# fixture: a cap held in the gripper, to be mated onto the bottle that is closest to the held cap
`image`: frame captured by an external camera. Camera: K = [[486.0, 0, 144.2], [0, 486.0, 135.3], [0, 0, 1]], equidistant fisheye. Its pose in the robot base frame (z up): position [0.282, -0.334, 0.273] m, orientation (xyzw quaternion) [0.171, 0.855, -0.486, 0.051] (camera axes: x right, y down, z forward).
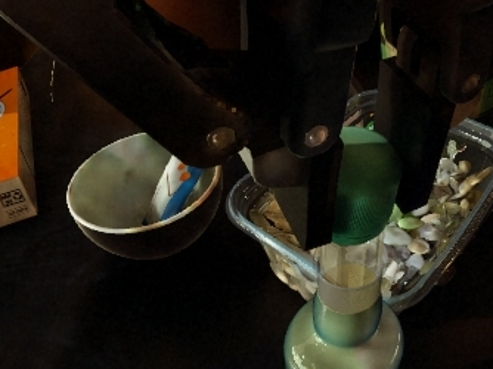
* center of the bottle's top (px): (352, 225)
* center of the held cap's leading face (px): (347, 208)
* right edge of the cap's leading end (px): (389, 211)
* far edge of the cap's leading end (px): (348, 175)
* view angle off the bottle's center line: 44°
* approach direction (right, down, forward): [0.25, 0.81, 0.52]

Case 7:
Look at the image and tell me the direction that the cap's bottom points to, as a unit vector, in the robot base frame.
[0.00, -0.19, -0.98]

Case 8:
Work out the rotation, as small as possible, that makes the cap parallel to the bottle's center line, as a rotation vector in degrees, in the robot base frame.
[11, 0, 0]

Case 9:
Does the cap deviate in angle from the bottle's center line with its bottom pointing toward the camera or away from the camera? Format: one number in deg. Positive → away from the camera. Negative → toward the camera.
9

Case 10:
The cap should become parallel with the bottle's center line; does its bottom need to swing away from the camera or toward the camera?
toward

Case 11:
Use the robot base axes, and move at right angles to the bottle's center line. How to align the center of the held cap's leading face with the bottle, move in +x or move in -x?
-x

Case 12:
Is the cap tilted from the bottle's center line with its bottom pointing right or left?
left

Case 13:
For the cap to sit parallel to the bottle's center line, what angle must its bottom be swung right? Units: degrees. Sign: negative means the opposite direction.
6

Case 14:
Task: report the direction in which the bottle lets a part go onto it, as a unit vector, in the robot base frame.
[0.00, 0.00, -1.00]
